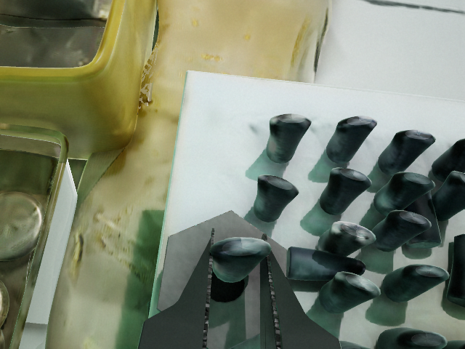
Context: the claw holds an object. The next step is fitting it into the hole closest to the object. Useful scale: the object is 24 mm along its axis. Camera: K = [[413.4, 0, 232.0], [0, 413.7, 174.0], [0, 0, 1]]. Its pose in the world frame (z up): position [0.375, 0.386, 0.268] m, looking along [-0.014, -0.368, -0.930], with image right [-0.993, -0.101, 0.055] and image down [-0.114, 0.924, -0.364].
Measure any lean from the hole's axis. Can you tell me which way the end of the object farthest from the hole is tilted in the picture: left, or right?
Right
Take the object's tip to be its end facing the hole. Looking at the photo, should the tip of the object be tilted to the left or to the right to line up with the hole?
To the right.
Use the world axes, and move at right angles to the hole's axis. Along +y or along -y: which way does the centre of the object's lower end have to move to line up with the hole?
+y
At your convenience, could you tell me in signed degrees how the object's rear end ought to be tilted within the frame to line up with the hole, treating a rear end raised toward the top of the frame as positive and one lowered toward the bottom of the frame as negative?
+2°
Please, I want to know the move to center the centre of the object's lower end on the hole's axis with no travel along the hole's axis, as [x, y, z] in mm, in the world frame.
[1.4, 4.1, 0.0]
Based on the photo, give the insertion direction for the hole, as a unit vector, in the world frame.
[0.00, 0.00, -1.00]
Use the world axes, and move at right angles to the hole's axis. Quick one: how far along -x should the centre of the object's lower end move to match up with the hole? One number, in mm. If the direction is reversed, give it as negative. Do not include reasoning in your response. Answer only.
-1.4
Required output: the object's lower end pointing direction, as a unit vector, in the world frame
[0.05, -0.03, -1.00]
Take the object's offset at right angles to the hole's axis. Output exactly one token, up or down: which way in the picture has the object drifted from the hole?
up
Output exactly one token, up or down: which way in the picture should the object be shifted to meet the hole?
down
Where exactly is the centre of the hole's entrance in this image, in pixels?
[224, 278]
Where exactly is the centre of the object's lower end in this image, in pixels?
[231, 262]
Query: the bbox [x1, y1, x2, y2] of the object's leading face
[211, 243, 250, 282]
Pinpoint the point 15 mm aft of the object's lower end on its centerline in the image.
[237, 254]
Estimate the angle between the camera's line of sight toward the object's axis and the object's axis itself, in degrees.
9
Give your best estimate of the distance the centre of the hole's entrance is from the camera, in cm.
12.2 cm
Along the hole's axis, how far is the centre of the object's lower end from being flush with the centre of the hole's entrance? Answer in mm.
Unclear when looking along the axis: about 0 to 10 mm. A look from the side would settle it.
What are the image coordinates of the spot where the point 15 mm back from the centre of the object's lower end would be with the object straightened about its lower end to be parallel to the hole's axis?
[234, 252]
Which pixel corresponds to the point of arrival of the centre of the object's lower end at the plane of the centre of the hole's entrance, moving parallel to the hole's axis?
[230, 264]
